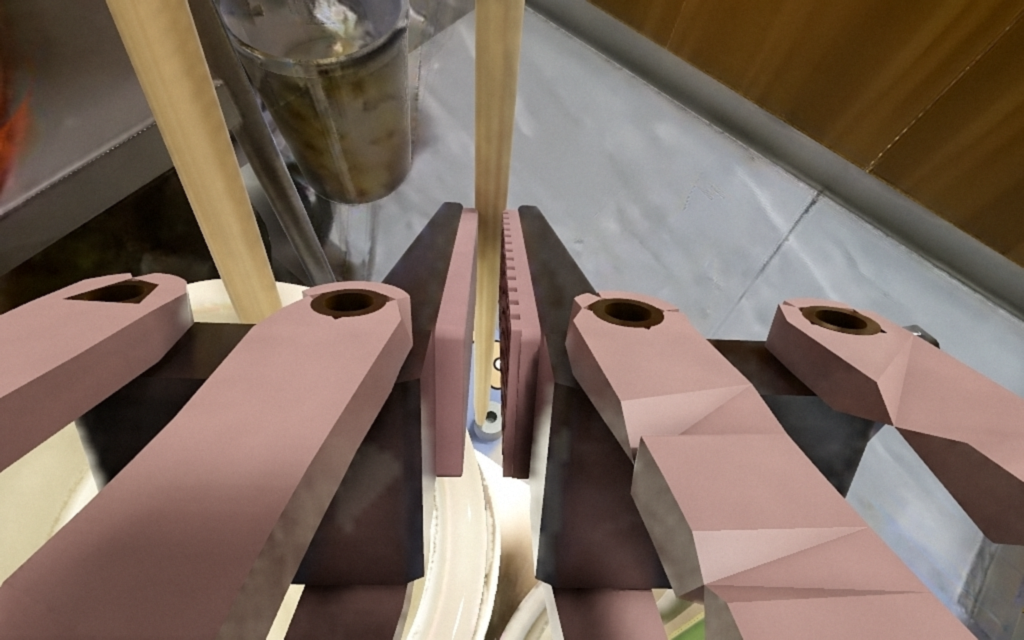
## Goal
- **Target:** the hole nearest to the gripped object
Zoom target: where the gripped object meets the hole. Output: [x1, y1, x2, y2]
[420, 370, 520, 470]
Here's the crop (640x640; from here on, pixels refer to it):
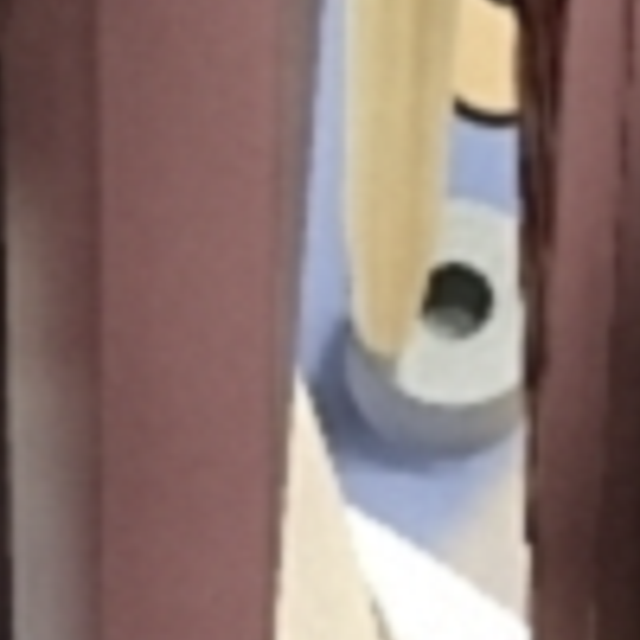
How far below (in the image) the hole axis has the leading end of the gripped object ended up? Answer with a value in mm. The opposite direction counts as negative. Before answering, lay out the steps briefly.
Bottom at (388, 333), hole at (453, 300)
Gap along the axis ≈ 6.4 mm
Pushed straight in, it lands at (386, 357)
Its miss has a component of 57.6 px down in the image
Scale that way ≈ 14.13 px/mm
Offset = 57.6 / 14.13 = 4.1 mm
So: 4.1
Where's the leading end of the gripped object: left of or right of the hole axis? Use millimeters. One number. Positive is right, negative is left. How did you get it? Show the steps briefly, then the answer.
Bottom at (388, 333), hole at (453, 300)
Gap along the axis ≈ 6.4 mm
Pushed straight in, it lands at (386, 357)
Its miss has a component of 65.7 px left
Scale that way ≈ 14.38 px/mm
Offset = 65.7 / 14.38 = 4.6 mm
So: -4.6
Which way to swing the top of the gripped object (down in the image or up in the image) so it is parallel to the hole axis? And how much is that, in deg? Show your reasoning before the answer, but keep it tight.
Bottom at (388, 333)
50 mm back along its center line: (400, 58)
If it were straight, that would be at (401, 94)
The difference has a component of 35.5 px up in the image
At about 17.44 px/mm, that's 35.5 / 17.44 = 2.0 mm
Its top leans asin(2.0 / 50) = 2° that way, so its bottom points down in the image
So: Down, 2 degrees
